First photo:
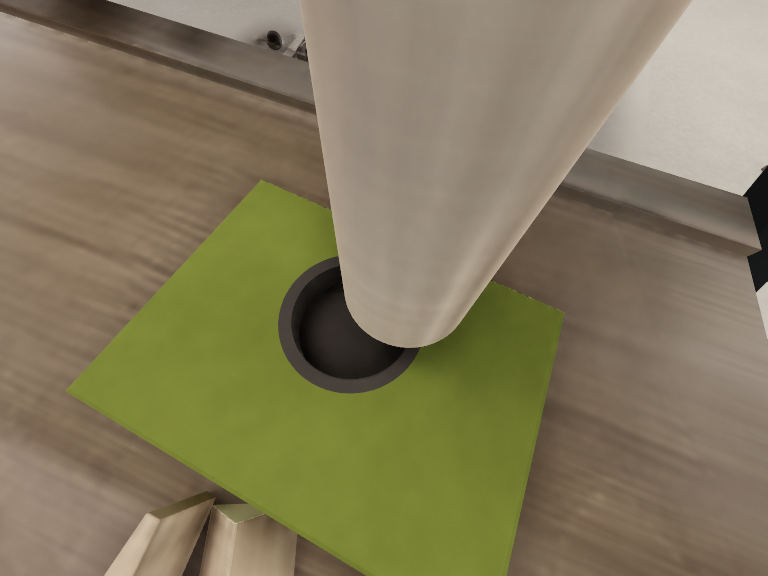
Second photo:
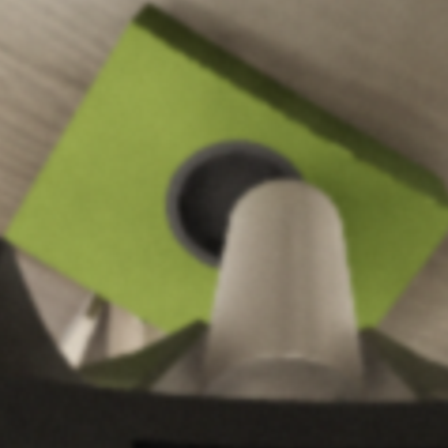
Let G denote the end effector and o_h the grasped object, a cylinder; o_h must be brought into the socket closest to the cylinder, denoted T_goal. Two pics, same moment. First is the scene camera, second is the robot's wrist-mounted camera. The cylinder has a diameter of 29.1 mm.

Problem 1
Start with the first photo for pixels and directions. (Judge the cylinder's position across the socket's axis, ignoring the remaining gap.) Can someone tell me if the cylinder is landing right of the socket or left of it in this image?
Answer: It's landing right of it.

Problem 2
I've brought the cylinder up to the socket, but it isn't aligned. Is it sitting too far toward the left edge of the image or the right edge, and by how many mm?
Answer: The right edge, 12.6 mm

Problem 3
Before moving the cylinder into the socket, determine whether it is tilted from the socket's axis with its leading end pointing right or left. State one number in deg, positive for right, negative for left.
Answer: 1.5

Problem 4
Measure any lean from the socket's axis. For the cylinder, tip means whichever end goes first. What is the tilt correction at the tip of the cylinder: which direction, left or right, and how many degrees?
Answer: Left, 1.5°

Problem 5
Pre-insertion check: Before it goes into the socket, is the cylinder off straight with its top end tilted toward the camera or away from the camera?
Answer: Its top end is tilted 2.6° away from the camera.

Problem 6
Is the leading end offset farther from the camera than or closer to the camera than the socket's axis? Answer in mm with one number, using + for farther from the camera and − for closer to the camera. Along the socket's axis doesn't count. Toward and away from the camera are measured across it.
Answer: 3.1

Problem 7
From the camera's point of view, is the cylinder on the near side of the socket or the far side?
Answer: The far side.
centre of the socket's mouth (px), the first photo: (353, 316)
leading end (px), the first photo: (406, 288)
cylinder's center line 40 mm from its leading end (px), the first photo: (443, 130)
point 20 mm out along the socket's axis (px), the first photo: (350, 285)
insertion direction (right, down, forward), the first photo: [-0.07, 0.43, 0.90]
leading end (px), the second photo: (285, 230)
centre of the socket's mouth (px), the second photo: (237, 208)
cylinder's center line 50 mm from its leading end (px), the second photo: (283, 320)
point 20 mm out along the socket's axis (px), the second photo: (234, 238)
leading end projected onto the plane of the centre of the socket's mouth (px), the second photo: (284, 207)
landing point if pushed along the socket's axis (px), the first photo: (398, 312)

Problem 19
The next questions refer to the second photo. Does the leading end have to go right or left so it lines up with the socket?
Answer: left

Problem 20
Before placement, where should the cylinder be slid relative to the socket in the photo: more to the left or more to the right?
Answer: It should be slid more to the left.

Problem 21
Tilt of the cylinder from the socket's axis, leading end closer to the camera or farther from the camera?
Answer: farther

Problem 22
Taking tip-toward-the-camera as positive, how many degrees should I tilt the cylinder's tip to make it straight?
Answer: 2.8 degrees
